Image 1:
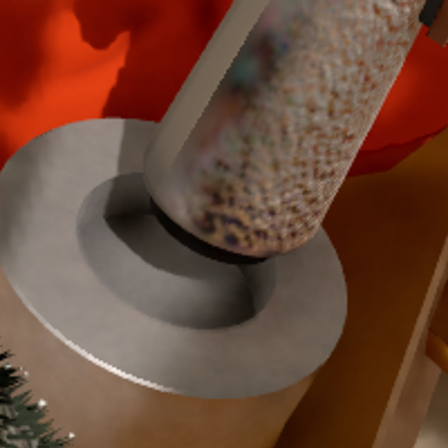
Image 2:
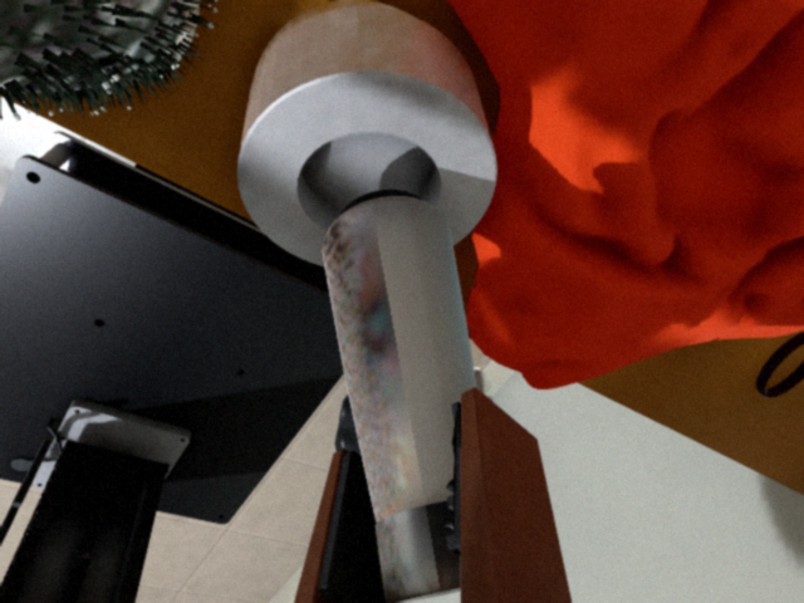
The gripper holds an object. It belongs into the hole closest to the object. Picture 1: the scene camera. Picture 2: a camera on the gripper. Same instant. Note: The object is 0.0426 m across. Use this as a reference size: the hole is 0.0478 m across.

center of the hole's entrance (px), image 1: [179, 248]
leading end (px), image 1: [214, 219]
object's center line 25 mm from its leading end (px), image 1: [259, 138]
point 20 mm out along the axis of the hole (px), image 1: [208, 189]
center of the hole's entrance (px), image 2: [370, 192]
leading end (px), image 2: [382, 221]
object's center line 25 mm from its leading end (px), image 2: [394, 283]
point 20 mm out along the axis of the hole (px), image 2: [372, 236]
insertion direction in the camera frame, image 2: [-0.07, -0.81, 0.58]
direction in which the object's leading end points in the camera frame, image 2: [-0.16, -0.86, 0.49]
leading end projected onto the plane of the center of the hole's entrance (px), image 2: [382, 209]
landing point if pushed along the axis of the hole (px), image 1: [206, 236]
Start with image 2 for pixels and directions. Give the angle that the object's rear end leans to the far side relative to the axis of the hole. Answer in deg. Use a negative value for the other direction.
5.7
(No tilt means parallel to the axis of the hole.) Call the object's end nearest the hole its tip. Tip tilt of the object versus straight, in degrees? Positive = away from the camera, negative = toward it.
-5.7°
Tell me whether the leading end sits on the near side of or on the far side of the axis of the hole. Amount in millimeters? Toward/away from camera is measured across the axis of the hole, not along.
8.0 mm to the far side
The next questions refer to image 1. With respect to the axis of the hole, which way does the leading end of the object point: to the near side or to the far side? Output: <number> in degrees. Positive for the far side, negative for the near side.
-7.3
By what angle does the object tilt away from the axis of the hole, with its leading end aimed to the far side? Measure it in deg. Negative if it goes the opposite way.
-7.3
